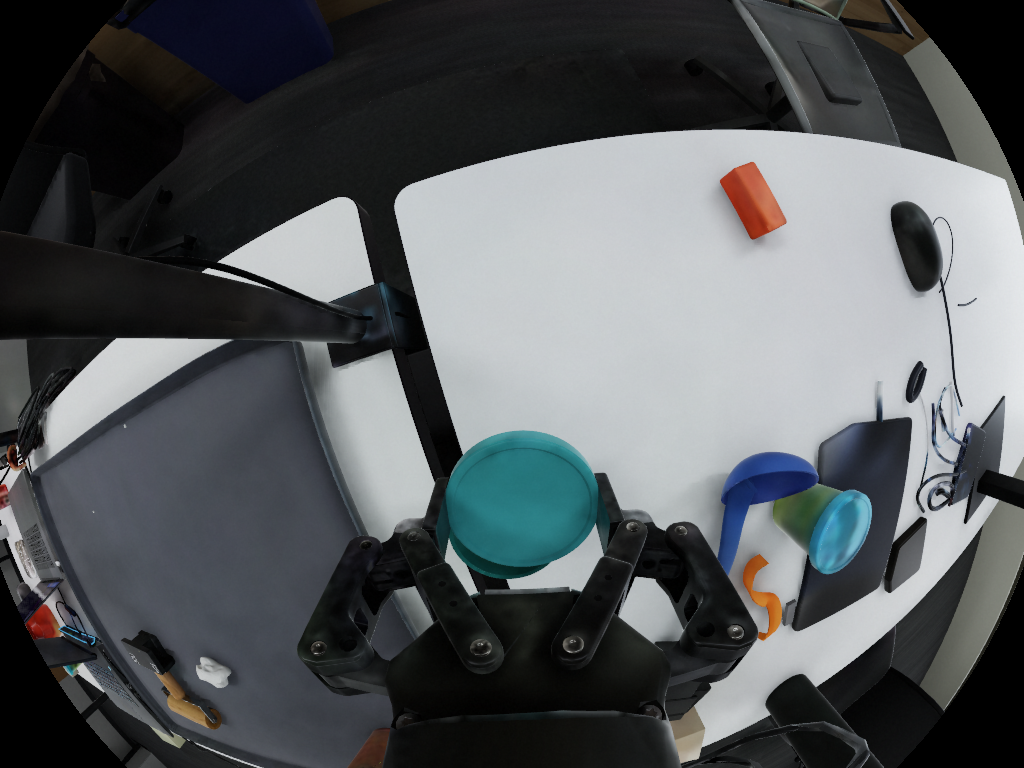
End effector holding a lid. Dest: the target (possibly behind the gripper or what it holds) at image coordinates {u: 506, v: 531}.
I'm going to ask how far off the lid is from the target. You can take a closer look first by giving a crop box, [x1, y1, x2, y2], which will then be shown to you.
[350, 310, 710, 670]
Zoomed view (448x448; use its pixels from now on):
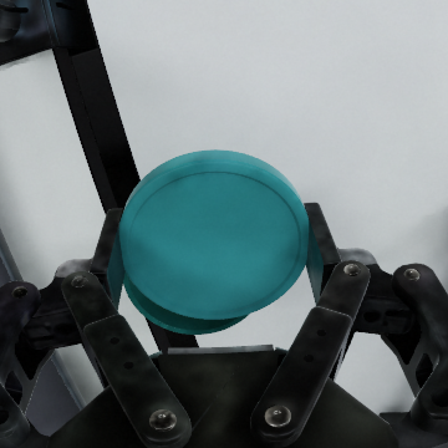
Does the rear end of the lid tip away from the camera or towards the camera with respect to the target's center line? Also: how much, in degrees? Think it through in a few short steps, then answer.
If it were straight, the lid would be seen about 22° from end-on
It's seen about 32° from end-on
Its rear end leans 32 - 22 = 10° away from the camera, so its leading end points towards the camera
Answer: 10 degrees away
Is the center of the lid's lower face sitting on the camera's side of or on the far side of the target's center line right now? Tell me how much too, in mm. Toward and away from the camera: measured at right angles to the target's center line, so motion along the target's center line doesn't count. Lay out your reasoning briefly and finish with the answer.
Leading end at (214, 235), target at (195, 275)
Gap along the axis ≈ 20.5 mm
Pushed straight on, it lands at (213, 217)
Its miss has a component of 57.8 px towards the camera
Scale that way ≈ 2.06 px/mm
Offset = 57.8 / 2.06 = 28.1 mm
Answer: 28.1 mm to the camera's side
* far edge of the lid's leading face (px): (214, 305)
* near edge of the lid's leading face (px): (214, 149)
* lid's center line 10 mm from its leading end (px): (214, 249)
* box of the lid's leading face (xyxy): [121, 149, 306, 305]
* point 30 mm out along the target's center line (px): (193, 309)
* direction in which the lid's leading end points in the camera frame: [0.01, -0.25, 0.97]
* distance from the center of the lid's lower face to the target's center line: 29.1 mm
